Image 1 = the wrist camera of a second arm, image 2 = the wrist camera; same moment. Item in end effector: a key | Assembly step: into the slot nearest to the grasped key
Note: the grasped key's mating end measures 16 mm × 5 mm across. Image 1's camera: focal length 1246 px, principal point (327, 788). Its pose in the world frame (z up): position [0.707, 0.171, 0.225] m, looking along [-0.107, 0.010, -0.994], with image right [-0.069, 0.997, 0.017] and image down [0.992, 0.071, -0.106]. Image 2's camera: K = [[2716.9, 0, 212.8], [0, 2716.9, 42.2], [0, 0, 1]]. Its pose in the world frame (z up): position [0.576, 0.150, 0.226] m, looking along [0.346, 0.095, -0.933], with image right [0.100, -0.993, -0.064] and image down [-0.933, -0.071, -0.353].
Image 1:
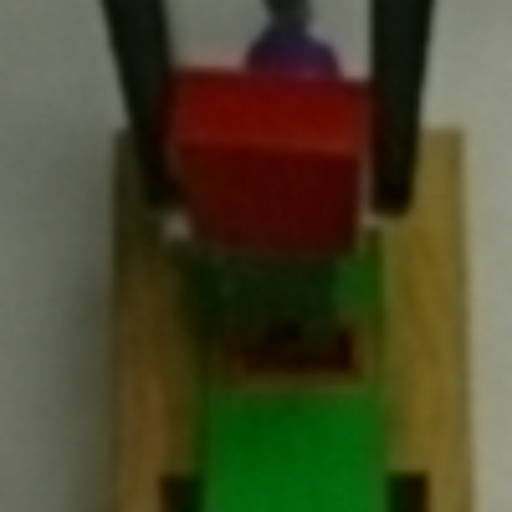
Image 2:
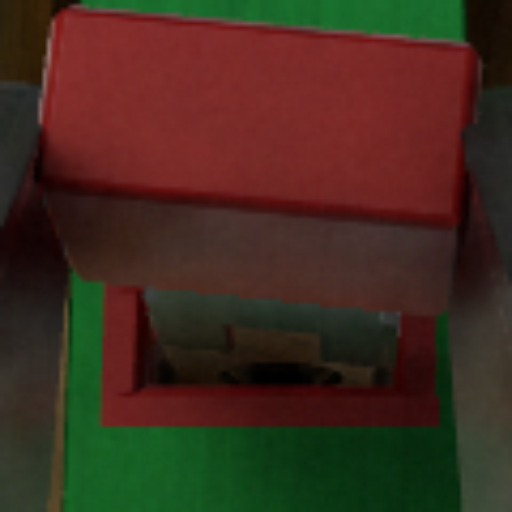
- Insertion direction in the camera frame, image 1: [-0.02, 0.11, 0.99]
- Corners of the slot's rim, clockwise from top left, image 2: (143, 295), (395, 294), (396, 387), (141, 387)

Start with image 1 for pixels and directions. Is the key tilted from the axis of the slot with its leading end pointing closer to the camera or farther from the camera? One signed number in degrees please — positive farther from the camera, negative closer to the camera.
-2.4

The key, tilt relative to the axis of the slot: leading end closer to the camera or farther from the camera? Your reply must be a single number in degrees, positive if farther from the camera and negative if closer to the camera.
-2.4
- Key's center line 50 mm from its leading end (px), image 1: (270, 119)
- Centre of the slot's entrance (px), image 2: (268, 340)
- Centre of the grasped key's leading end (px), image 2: (280, 333)

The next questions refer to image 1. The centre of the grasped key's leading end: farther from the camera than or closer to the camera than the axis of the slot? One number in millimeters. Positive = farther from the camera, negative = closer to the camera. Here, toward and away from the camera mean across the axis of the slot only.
0
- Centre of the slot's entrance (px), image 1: (292, 351)
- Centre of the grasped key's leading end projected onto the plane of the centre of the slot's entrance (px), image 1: (286, 351)

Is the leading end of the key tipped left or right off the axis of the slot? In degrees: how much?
Right, 1.0°
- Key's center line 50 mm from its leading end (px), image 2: (258, 124)
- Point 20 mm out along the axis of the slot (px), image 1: (291, 285)
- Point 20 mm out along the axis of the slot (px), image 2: (254, 259)
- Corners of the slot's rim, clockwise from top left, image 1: (234, 331), (349, 330), (350, 371), (235, 372)

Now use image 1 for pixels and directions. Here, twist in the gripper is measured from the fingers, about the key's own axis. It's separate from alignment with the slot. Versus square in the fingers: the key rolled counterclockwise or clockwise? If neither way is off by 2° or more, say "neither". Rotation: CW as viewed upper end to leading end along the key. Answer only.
Clockwise
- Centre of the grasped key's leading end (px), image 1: (286, 344)
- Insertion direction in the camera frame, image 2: [0.06, 0.35, 0.93]
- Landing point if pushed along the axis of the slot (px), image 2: (281, 341)

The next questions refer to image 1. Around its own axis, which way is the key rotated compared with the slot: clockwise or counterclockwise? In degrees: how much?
Clockwise, 5.9°

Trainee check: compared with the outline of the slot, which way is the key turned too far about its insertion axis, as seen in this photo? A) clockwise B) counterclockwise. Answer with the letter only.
A
